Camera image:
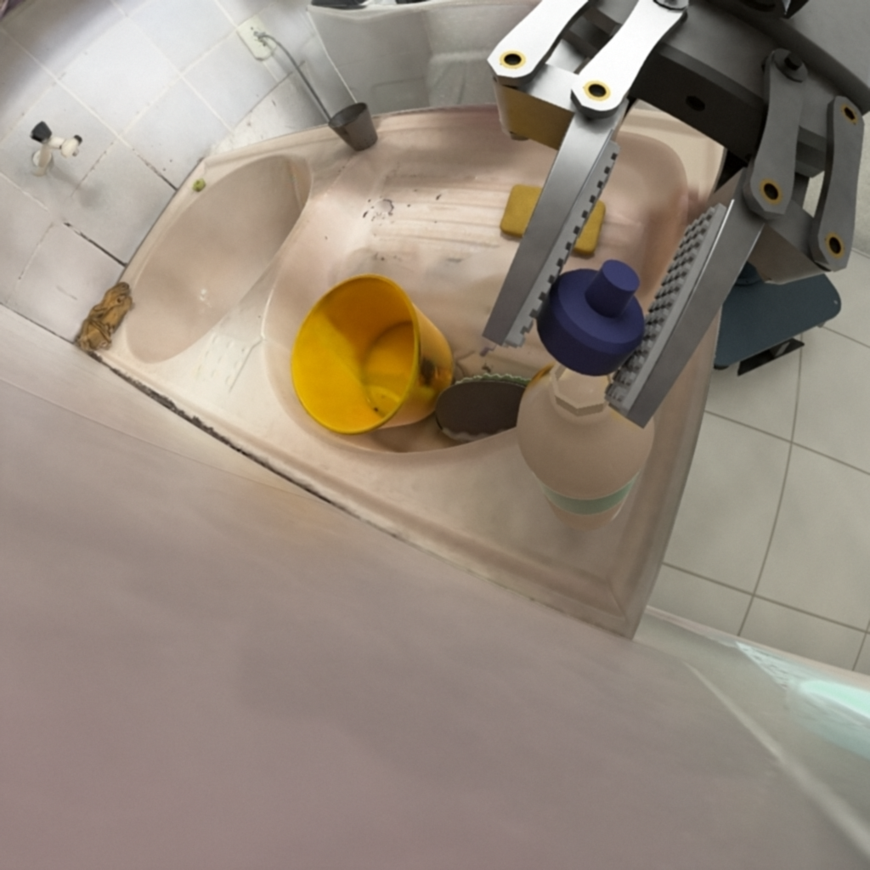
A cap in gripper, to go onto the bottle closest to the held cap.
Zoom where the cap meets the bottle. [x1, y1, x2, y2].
[460, 290, 650, 480]
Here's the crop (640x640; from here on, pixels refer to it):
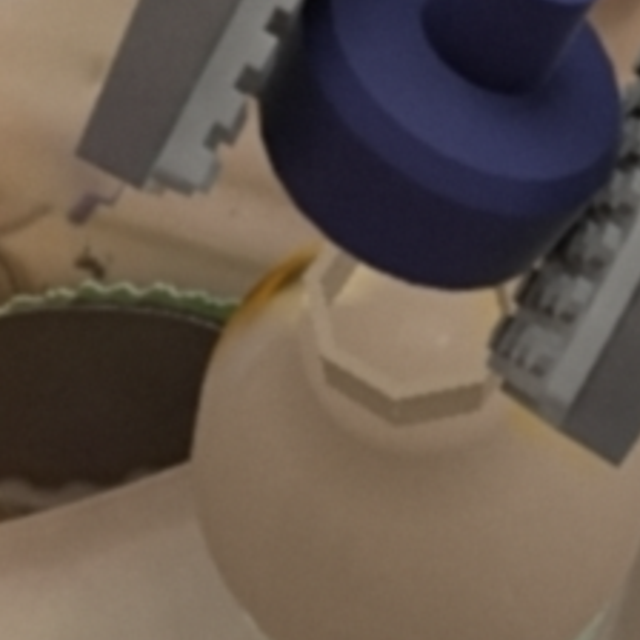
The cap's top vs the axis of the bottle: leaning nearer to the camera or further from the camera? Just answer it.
Further
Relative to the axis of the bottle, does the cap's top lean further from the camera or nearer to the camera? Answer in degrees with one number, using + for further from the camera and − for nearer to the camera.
6
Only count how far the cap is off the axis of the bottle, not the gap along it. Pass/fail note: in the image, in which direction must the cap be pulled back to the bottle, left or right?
Left
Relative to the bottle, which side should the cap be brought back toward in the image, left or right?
Left
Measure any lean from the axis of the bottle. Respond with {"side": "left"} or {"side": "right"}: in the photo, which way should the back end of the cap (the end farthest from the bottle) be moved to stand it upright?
{"side": "left"}
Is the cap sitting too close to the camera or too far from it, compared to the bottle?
Too far
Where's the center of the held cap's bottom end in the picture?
(415, 146)
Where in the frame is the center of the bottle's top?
(414, 292)
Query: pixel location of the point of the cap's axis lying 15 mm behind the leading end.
(499, 18)
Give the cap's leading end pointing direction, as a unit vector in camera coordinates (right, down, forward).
[-0.10, 0.38, 0.92]
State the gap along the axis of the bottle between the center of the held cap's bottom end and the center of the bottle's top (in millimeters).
20 mm
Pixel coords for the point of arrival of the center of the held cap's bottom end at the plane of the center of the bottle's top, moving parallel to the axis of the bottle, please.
(423, 267)
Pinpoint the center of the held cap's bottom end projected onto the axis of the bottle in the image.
(405, 174)
